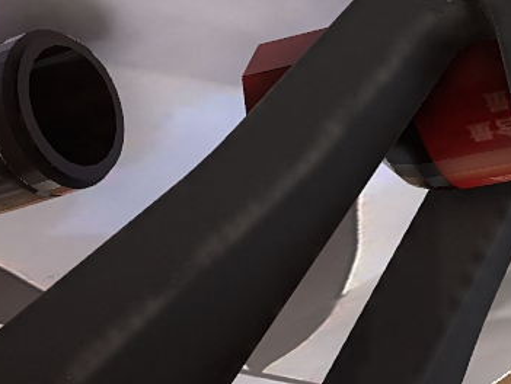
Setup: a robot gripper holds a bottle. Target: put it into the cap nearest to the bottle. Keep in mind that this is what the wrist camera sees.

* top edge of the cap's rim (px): (55, 44)
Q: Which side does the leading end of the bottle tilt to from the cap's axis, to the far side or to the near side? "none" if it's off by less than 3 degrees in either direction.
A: far side
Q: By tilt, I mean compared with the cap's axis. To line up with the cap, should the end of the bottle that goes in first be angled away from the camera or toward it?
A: toward
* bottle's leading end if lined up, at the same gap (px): (259, 45)
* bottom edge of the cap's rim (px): (95, 165)
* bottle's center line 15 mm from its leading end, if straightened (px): (401, 70)
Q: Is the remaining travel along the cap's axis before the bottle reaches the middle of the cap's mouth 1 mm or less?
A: no
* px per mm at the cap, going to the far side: 5.3
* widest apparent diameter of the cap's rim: 126 px
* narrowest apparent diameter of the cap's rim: 79 px
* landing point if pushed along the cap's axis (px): (96, 164)
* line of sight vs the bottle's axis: 60 degrees
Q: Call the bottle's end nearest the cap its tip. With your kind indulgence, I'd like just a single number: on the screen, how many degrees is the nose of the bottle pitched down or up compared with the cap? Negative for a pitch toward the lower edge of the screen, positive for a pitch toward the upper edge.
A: +4°
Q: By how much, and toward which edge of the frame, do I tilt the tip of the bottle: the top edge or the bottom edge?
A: 4° toward the bottom edge
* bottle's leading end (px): (280, 107)
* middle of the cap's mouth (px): (75, 105)
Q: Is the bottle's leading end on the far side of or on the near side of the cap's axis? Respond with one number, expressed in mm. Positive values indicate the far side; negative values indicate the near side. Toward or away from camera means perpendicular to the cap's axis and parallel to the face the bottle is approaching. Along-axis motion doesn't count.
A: 0.2
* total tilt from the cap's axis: 9 degrees
